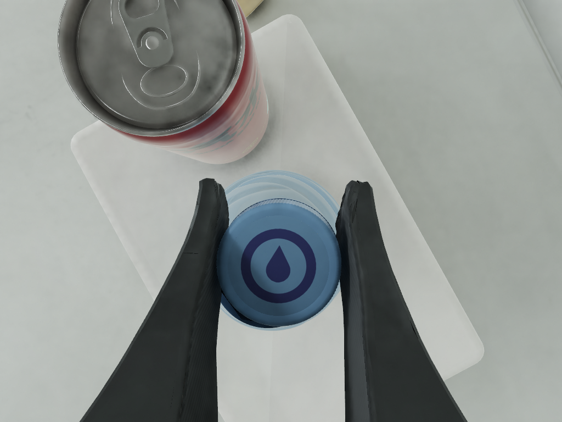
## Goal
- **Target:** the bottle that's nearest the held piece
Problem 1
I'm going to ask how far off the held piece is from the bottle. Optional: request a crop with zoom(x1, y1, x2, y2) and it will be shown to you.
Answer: zoom(150, 150, 400, 400)
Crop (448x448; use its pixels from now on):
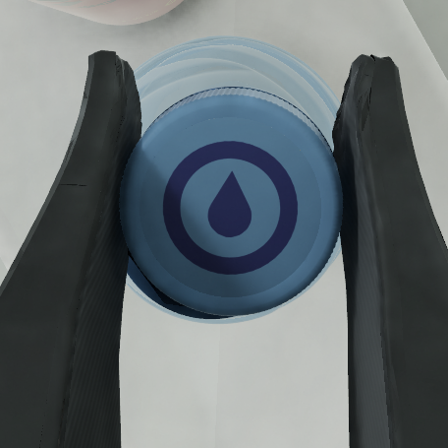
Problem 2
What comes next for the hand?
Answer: Swing the held piece's rear end 3 degrees toward the top of the picture, pivoting on its leading end. Shift the held piece 4 mm to the left and 7 mm toward the bottom of the picture. Then push it straight on.
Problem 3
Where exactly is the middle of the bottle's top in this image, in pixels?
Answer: [206, 231]
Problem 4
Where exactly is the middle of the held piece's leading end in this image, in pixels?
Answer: [233, 190]
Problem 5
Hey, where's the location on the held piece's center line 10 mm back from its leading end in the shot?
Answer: [231, 203]
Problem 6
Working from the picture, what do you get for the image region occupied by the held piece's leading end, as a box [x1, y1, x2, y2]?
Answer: [129, 86, 339, 293]
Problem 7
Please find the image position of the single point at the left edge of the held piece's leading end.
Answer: [128, 190]
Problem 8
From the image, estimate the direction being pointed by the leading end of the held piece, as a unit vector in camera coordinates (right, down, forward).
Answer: [0.04, -0.09, 1.00]
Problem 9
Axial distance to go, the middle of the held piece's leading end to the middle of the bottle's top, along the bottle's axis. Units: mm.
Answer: Can't tell exactly from nearly end-on: about 0 to 5 mm. A look from the side would help.
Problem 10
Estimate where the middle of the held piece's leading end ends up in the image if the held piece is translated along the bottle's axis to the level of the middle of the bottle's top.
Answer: [234, 188]
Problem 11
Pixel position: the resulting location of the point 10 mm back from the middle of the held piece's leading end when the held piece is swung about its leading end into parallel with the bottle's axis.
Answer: [232, 200]
